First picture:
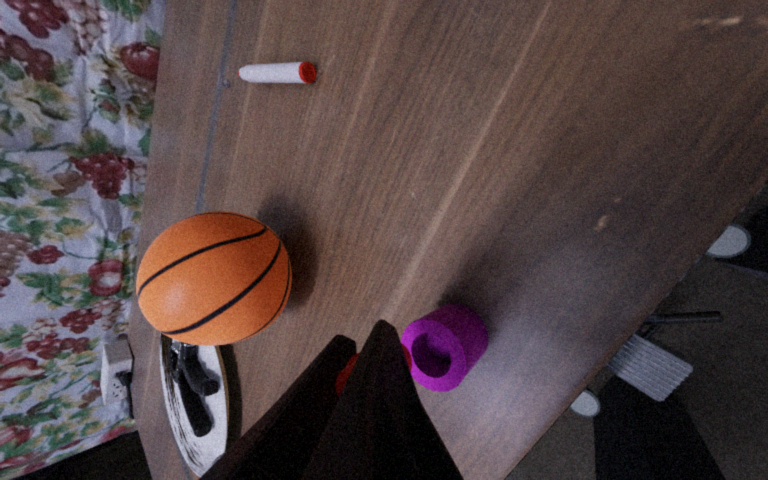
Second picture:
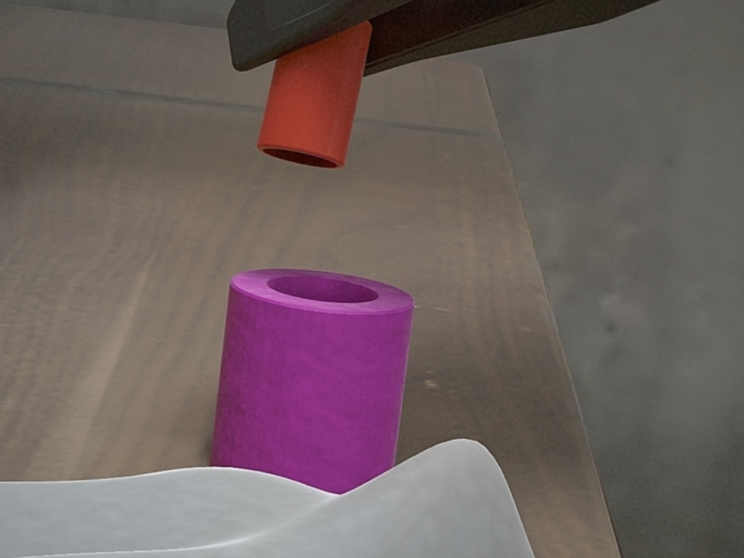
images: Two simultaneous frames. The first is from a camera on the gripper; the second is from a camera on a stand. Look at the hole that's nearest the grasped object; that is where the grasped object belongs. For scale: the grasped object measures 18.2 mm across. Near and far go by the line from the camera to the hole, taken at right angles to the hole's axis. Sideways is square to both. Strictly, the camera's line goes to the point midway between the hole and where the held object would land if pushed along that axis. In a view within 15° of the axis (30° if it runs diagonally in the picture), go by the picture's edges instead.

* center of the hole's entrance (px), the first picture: (430,355)

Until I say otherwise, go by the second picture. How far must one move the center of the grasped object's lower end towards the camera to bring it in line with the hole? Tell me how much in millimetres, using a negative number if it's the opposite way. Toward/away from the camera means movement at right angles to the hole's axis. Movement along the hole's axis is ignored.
2.2

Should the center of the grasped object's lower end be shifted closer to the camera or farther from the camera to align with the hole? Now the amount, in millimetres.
closer, 2.2 mm

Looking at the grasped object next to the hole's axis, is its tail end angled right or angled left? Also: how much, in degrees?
right, 5°

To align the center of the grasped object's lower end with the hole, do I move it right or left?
right
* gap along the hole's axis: 25.8 mm
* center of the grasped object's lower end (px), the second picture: (300,158)
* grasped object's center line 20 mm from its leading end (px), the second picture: (320,62)
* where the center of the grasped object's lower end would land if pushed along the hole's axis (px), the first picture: (420,342)
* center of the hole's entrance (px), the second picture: (322,289)

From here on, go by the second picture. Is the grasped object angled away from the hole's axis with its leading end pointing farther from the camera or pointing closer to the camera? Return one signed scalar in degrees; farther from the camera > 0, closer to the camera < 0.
-17

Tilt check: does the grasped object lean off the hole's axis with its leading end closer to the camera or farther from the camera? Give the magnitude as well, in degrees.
closer, 17°
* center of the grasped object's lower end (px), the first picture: (393,360)
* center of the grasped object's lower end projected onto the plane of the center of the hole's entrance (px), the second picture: (285,283)
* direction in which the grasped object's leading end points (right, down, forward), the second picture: [-0.21, 0.97, -0.11]
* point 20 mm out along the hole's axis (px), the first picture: (410,371)
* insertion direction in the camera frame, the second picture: [-0.12, 0.97, 0.20]
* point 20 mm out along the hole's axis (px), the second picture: (334,192)
